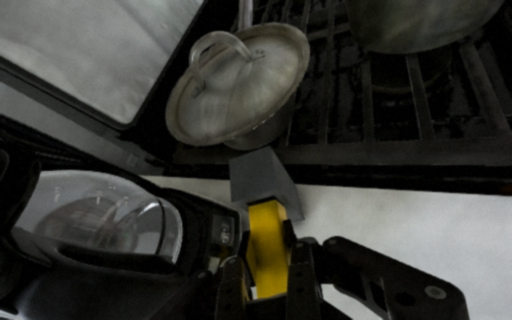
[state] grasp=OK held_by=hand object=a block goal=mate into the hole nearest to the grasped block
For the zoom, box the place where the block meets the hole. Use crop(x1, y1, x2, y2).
crop(170, 130, 340, 300)
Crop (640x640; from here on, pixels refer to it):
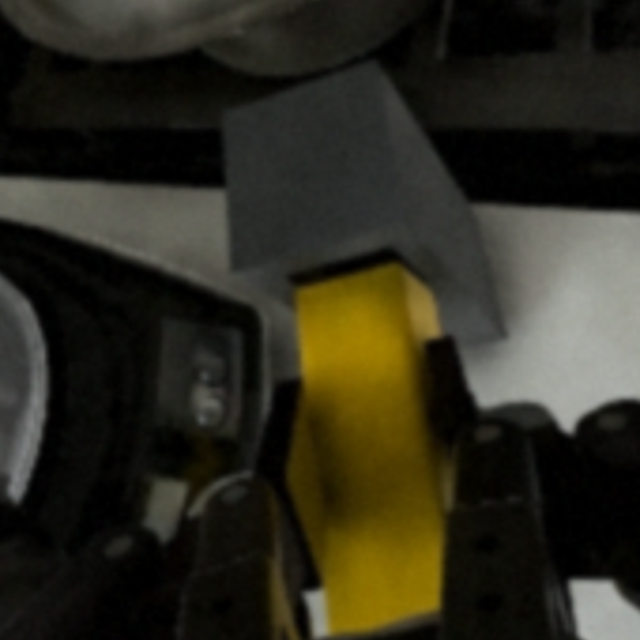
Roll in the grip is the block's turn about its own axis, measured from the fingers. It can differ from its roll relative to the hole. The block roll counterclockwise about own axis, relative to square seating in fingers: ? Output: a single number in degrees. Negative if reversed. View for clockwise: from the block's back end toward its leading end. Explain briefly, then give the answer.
Across its leading end, its midline runs from [316, 303] to [417, 276]
Square in the fingers, that would run from [313, 300] to [419, 280]
So it's rolled about 11° counterclockwise
So: 11
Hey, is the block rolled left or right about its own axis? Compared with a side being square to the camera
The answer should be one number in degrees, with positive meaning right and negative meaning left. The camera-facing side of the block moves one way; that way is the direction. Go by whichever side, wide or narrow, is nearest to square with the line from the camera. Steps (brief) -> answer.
Across its leading end, its midline runs from [316, 303] to [417, 276]
Square to the camera, that would run from [312, 298] to [419, 282]
So it's rolled about 18° left
So: -18
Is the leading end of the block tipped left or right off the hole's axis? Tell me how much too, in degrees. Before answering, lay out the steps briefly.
Leading end at [365, 290]
50 mm back along its center line: [401, 522]
If it were straight, that would be at [401, 522]
The difference has a component of 0.2 px right
At about 4.83 px/mm, that's 0.2 / 4.83 = 0.0 mm
Its back end leans asin(0.0 / 50) = 0° that way
So: 0°
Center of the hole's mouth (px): [357, 279]
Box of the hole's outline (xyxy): [282, 246, 427, 307]
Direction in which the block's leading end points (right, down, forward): [-0.12, -0.83, 0.55]
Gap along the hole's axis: 2.4 mm
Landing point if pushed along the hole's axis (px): [364, 281]
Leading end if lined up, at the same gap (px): [359, 288]
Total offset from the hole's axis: 2.5 mm
